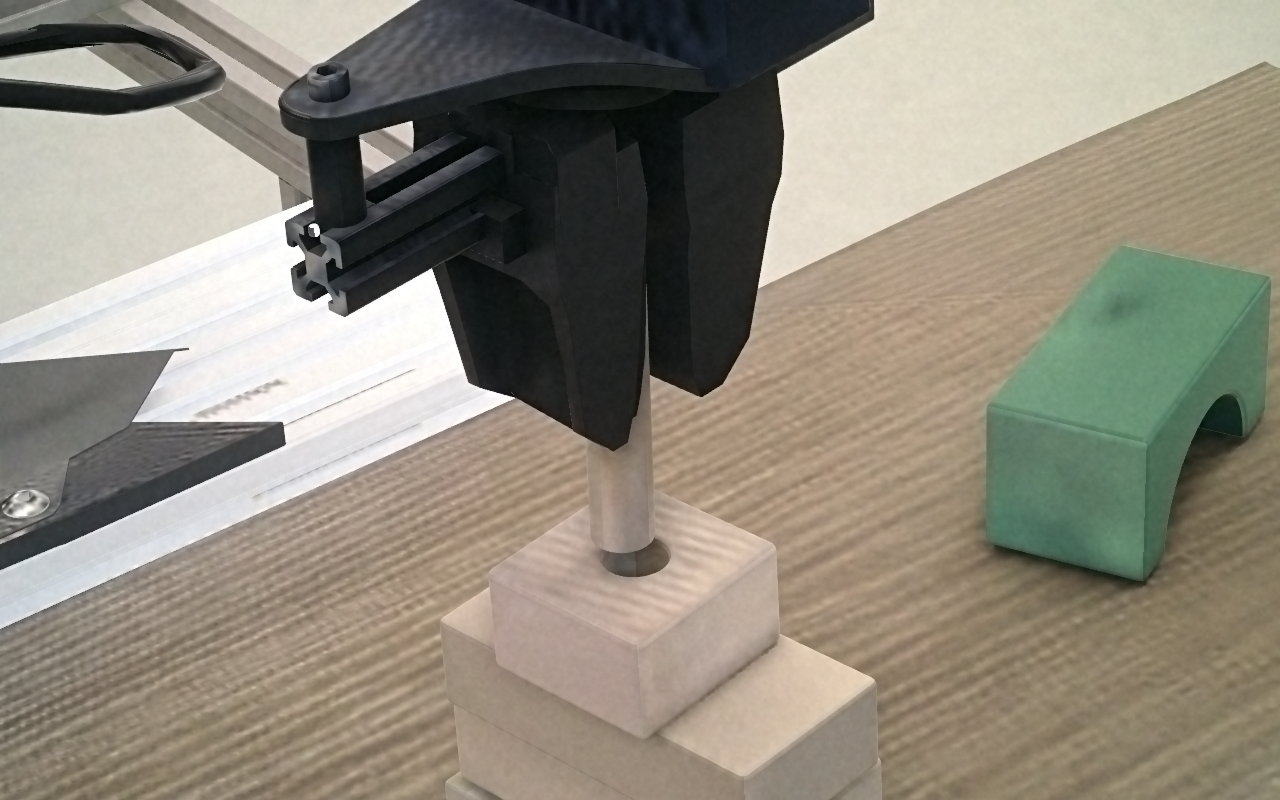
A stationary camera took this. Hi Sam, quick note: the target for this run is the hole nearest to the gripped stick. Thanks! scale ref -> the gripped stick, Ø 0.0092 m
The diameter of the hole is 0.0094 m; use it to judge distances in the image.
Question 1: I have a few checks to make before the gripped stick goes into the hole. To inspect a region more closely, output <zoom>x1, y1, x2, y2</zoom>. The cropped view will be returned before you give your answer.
<zoom>540, 410, 760, 630</zoom>
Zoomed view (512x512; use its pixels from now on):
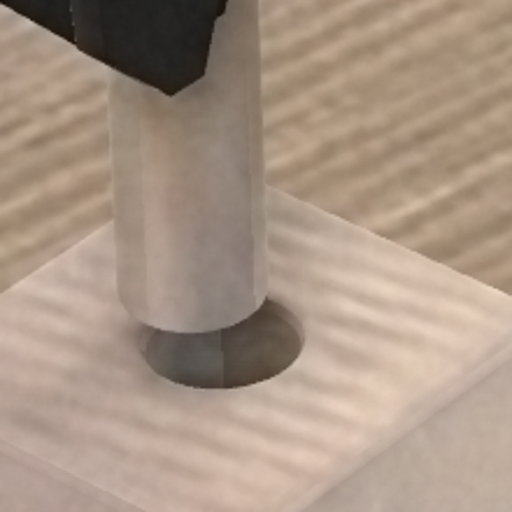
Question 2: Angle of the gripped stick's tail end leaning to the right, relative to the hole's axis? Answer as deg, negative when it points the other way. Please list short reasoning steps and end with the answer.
Bottom at (193, 291)
10 mm back along its center line: (187, 155)
If it were straight, that would be at (184, 154)
The difference has a component of 3.0 px to the right
At about 16.71 px/mm, that's 3.0 / 16.71 = 0.2 mm
Its tail end leans asin(0.2 / 10) = 1° that way, so its bottom points to the left
Answer: 1
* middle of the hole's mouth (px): (222, 337)
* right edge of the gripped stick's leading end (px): (269, 288)
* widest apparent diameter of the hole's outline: 159 px
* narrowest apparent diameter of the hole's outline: 90 px
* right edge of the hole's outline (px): (302, 332)
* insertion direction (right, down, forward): [0.05, 0.84, 0.54]
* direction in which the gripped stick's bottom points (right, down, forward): [0.03, 0.83, 0.55]
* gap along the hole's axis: 3.4 mm
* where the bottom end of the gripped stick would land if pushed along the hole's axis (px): (196, 338)
